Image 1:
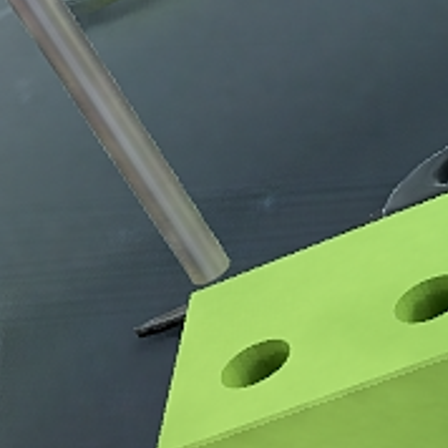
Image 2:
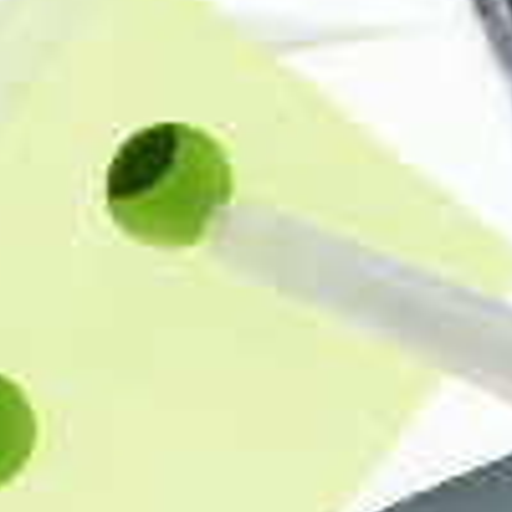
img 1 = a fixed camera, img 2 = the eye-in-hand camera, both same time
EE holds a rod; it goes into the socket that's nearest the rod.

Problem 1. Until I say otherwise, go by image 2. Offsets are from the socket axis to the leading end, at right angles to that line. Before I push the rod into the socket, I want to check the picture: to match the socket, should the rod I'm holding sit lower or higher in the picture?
higher

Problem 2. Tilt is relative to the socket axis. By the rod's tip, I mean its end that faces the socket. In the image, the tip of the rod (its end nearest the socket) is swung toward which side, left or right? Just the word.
left

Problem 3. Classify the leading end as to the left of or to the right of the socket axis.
right

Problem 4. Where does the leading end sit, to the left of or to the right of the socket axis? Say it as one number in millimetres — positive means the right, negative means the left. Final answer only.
3.3

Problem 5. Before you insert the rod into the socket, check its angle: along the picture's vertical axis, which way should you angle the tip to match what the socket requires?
Up

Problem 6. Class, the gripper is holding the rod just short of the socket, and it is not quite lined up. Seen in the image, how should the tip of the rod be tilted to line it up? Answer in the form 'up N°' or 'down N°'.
up 2°
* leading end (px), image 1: [212, 272]
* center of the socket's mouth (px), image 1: [255, 363]
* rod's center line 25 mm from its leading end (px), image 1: [95, 92]
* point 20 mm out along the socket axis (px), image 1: [176, 225]
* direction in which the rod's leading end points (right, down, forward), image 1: [0.48, 0.76, 0.44]
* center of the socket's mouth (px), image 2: [169, 186]
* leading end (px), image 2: [237, 233]
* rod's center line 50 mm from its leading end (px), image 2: [387, 303]
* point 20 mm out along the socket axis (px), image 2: [206, 219]
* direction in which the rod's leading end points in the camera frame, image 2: [-0.32, -0.04, 0.95]
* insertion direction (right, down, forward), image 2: [-0.28, -0.08, 0.96]
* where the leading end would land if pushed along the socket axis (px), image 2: [215, 214]
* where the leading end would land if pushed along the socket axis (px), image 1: [254, 346]

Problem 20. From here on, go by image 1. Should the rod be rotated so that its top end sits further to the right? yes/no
yes

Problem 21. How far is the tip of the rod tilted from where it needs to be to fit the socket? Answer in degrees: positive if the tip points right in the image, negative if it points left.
+3°
